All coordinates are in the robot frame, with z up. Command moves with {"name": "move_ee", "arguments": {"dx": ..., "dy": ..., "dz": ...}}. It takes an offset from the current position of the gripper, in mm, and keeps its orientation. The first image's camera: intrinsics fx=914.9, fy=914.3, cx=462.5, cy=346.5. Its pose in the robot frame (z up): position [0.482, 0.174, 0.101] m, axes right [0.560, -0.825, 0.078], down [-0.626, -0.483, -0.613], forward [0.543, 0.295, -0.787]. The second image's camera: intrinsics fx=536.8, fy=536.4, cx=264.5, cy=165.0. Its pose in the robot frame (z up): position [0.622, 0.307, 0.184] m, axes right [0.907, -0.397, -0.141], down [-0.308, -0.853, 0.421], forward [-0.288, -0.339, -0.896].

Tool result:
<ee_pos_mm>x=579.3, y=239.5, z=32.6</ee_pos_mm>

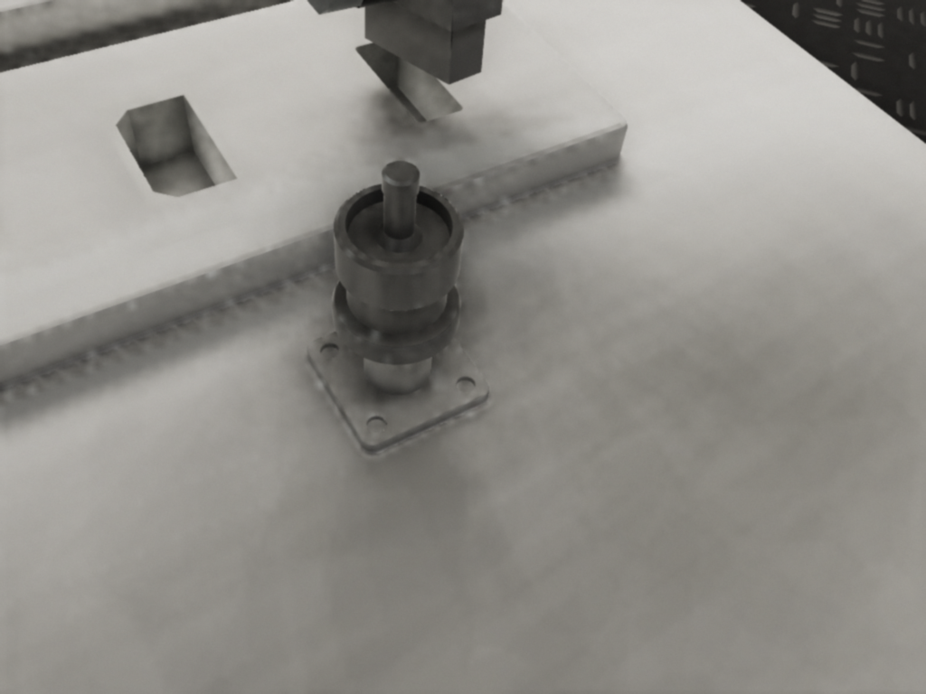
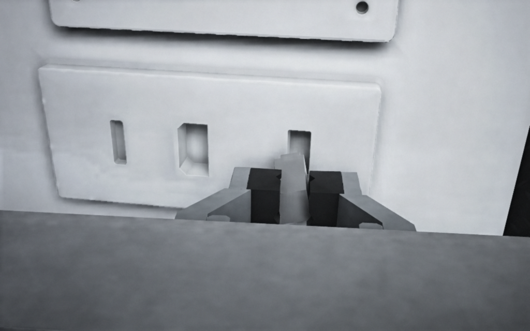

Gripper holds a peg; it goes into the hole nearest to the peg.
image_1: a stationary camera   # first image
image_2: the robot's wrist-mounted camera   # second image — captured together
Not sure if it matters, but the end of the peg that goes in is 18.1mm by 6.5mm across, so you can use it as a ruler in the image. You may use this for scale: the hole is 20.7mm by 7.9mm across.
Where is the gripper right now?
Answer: x=579.3, y=239.5, z=32.6
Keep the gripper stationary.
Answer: {"name": "move_ee", "arguments": {"dx": 0.0, "dy": 0.0, "dz": 0.0}}
